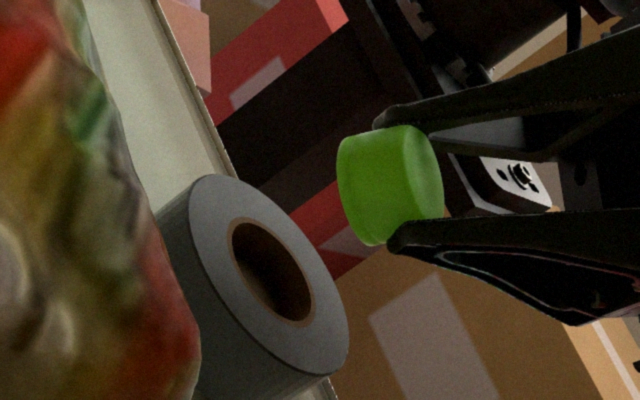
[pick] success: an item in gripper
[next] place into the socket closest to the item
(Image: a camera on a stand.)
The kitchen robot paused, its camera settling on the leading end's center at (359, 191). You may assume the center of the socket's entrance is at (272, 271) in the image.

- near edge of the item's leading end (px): (340, 204)
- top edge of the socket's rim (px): (238, 224)
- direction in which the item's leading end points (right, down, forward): [-0.89, 0.21, 0.40]
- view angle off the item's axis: 68.5 degrees
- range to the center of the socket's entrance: 34.6 cm
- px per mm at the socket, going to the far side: 1.6
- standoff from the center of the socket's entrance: 36 mm
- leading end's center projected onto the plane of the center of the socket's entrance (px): (260, 263)

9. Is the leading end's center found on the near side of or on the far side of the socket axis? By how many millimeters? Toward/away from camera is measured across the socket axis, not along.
3 mm to the near side

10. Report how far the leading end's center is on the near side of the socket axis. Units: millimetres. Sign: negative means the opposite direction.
3

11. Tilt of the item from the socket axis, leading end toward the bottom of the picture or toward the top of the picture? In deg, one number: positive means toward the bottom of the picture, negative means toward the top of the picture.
-21.2

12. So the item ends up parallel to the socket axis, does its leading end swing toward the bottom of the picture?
yes
